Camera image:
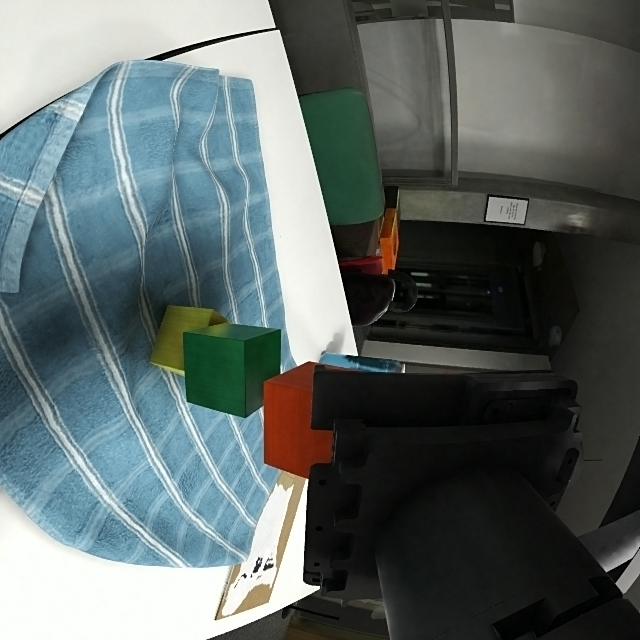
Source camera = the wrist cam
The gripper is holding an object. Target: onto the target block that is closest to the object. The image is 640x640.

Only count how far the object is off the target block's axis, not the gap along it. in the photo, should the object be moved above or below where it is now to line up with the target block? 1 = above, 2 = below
1

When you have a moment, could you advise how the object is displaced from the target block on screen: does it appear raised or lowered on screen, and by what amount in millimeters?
Lowered, 21.6 mm

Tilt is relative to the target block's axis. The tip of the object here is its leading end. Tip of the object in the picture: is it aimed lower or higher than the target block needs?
higher

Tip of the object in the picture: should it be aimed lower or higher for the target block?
lower

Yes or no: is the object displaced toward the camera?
Yes

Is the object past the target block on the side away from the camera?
No

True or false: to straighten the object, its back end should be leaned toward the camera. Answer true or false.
false

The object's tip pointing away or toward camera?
away
